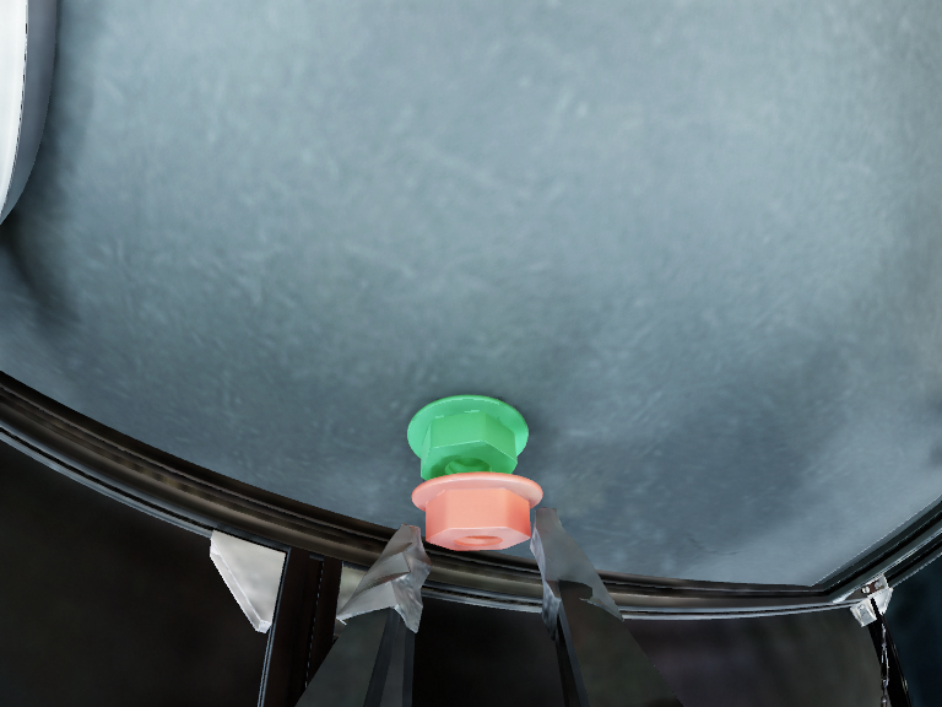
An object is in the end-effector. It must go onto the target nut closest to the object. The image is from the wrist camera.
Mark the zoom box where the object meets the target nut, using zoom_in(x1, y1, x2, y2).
zoom_in(410, 380, 610, 580)
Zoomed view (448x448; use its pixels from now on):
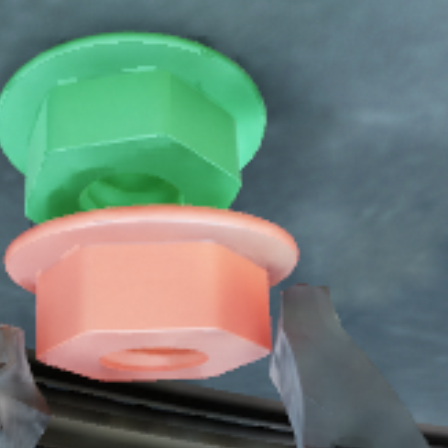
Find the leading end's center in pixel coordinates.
(151, 255)
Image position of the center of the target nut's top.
(130, 203)
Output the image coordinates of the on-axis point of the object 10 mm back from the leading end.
(153, 336)
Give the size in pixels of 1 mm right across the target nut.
8.4
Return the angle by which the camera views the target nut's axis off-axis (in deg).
56 deg
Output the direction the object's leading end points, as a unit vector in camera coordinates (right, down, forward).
[-0.02, -0.80, 0.59]
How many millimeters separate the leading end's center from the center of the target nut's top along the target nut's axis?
6 mm
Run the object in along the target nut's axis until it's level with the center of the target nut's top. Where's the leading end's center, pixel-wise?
(150, 213)
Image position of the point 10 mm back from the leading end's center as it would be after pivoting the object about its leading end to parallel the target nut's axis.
(152, 329)
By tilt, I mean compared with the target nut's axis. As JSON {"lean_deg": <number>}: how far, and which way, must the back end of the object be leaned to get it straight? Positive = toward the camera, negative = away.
{"lean_deg": 12}
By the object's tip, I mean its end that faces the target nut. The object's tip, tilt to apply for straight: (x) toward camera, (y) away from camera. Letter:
y
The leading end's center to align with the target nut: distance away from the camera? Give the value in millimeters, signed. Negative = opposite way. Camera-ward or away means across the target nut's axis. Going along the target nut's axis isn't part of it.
-2
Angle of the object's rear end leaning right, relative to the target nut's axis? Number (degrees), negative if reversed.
0
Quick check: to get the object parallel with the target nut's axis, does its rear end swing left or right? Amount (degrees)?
0 deg
